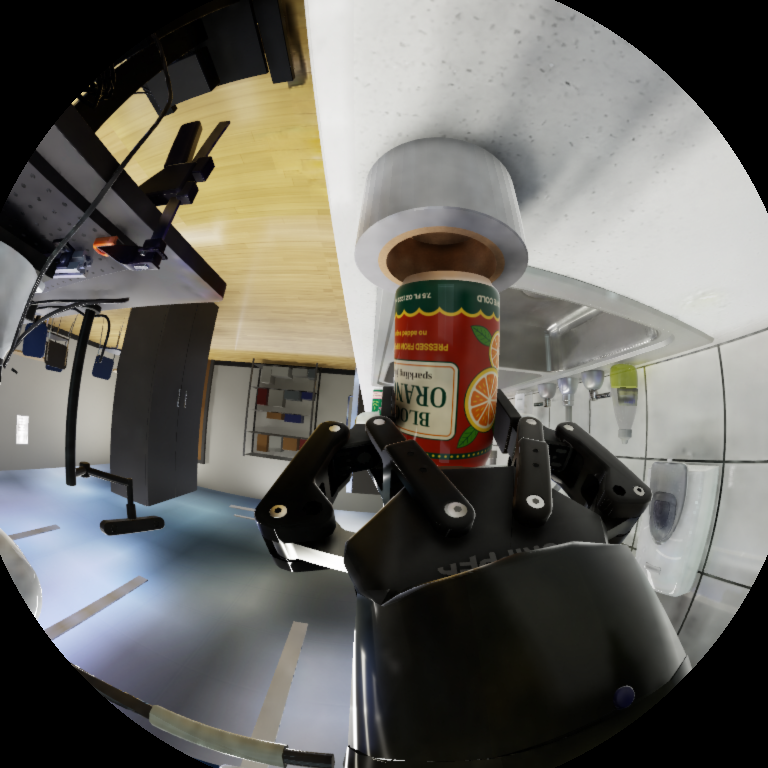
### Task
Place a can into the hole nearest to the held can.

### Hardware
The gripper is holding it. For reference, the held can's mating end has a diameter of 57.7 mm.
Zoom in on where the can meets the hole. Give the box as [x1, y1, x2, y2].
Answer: [260, 100, 640, 480]
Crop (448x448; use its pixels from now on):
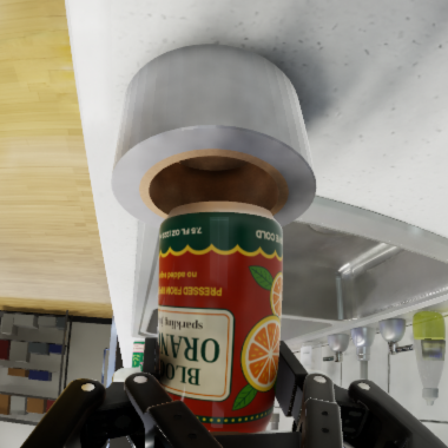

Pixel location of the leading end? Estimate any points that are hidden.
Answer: (220, 213)

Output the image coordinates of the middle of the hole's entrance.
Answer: (213, 196)

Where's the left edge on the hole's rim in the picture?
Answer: (149, 197)

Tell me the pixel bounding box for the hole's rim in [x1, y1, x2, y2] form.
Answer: [148, 155, 278, 225]

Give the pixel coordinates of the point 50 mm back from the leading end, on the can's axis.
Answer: (219, 319)

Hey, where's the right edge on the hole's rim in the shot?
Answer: (278, 198)

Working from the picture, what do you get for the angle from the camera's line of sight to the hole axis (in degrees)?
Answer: 57.6°

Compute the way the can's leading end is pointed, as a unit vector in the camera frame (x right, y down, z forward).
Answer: [0.02, -0.99, -0.12]

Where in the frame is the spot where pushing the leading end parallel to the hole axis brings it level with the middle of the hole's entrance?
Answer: (220, 196)

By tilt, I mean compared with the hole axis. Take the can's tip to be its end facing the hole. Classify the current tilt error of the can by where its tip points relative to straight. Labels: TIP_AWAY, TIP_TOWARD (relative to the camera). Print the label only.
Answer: TIP_TOWARD

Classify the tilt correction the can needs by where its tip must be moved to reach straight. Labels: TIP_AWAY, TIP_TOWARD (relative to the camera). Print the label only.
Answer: TIP_AWAY
